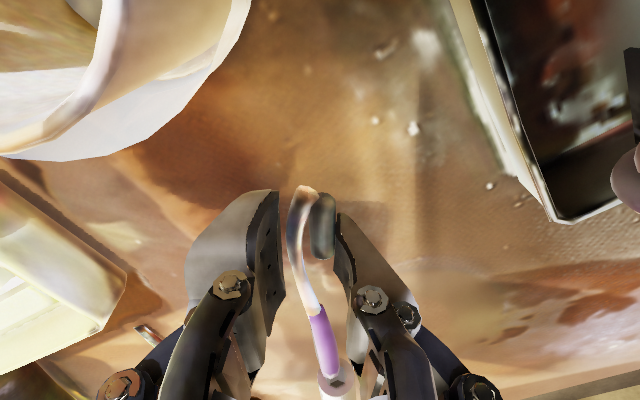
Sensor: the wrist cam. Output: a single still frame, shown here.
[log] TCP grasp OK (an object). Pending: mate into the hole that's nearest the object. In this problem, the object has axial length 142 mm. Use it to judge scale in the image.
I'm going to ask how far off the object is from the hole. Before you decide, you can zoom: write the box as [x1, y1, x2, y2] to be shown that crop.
[280, 300, 380, 400]
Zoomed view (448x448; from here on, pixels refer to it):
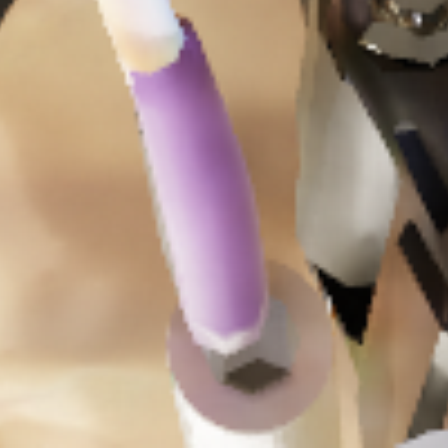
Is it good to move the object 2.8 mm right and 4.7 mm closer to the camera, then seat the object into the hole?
Yes. It's already straight, so go ahead.
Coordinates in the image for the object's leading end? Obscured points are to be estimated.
x=226, y=308
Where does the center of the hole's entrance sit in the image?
x=250, y=340
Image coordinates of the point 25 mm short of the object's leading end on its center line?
x=210, y=217
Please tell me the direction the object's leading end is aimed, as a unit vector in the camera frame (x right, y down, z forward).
[0.10, 0.82, 0.56]
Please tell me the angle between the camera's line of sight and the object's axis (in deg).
26.4
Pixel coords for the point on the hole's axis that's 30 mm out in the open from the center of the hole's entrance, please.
x=234, y=232
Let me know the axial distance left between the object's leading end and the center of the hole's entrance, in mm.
0.7
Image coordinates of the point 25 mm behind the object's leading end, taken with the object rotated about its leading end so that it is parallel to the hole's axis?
x=211, y=218
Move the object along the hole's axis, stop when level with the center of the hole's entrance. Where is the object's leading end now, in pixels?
x=226, y=310
